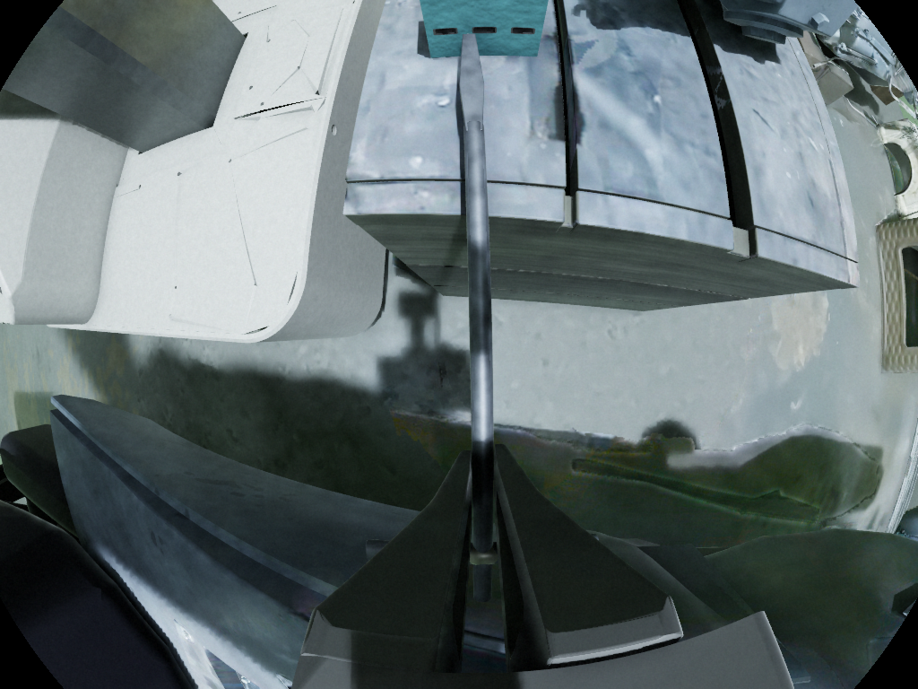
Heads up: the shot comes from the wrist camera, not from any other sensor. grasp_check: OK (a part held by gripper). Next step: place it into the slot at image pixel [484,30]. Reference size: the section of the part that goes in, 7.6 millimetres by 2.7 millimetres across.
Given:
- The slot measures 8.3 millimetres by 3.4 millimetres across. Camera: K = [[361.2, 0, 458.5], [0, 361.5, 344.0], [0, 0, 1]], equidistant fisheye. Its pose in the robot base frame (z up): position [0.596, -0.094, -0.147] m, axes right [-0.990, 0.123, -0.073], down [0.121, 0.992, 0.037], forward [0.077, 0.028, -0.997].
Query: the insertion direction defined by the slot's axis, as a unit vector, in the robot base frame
[-0.11, -0.99, 0.00]

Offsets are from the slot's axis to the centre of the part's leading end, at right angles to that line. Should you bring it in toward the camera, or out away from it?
In toward the camera

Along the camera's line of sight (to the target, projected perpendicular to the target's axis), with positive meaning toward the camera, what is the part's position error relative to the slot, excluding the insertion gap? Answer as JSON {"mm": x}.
{"mm": -1.5}

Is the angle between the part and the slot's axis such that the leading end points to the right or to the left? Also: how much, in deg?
0°

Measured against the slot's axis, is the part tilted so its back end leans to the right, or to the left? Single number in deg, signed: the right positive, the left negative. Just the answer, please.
0

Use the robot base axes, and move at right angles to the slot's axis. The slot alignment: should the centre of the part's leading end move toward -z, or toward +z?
+z

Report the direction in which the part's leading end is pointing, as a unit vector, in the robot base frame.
[-0.10, -1.00, 0.00]

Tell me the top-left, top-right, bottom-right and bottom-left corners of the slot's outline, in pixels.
(473, 27), (495, 27), (494, 32), (473, 33)

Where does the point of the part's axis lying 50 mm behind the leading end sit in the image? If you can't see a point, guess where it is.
(474, 129)

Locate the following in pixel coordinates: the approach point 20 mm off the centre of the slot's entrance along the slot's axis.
(486, 63)

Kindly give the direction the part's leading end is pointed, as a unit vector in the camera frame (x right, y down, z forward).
[-0.02, -1.00, -0.03]

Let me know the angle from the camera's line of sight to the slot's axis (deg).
42°

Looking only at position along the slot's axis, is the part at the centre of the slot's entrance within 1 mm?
Yes

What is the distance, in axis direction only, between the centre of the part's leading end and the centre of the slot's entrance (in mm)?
0.7 mm

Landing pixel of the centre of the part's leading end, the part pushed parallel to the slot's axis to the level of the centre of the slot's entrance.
(468, 33)

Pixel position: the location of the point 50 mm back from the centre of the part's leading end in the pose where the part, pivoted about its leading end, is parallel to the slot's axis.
(472, 130)

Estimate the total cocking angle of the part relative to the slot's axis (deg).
1°
